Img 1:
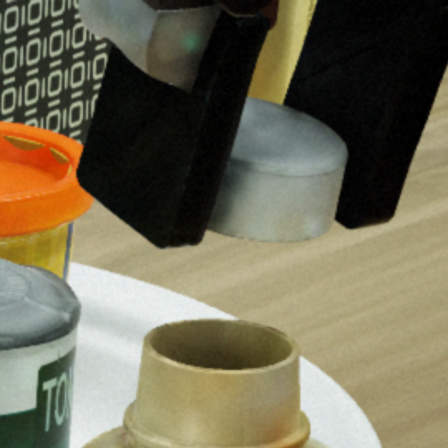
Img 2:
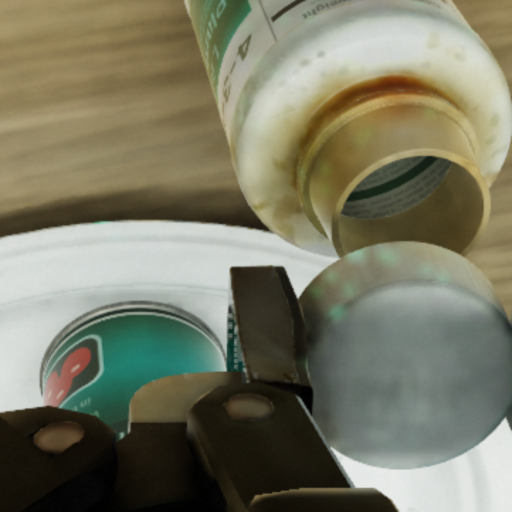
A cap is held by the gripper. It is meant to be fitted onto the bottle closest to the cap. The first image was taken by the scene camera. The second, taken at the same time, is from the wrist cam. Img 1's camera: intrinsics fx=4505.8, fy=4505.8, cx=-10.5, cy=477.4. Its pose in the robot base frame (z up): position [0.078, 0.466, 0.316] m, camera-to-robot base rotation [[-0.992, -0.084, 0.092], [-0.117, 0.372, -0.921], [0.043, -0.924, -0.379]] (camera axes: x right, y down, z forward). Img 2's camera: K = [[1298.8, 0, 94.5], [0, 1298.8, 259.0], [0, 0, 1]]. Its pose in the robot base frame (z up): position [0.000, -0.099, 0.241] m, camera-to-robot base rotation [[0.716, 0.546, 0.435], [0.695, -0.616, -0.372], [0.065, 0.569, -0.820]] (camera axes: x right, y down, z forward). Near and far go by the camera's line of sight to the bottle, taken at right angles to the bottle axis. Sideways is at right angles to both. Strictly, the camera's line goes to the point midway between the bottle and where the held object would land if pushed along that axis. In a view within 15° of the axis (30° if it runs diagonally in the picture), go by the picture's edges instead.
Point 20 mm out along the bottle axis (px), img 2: (453, 306)
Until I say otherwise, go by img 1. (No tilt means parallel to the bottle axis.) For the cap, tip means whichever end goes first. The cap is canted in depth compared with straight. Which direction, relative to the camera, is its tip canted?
Away from the camera
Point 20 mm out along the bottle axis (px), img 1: (230, 210)
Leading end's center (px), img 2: (393, 336)
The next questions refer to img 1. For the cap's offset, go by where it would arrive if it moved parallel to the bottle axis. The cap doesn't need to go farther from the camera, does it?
No, it doesn't.
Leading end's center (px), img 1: (236, 203)
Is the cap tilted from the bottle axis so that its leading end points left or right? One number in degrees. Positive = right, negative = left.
-9.6
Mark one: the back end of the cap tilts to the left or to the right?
right
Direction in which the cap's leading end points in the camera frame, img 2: [0.02, -0.43, 0.90]
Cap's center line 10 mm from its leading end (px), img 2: (408, 376)
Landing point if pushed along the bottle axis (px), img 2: (360, 256)
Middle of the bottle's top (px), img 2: (411, 219)
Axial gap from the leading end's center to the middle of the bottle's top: 1.81 cm
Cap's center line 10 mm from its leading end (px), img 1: (252, 139)
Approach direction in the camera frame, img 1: [-0.04, 0.92, 0.38]
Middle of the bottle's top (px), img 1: (221, 344)
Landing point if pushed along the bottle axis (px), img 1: (228, 323)
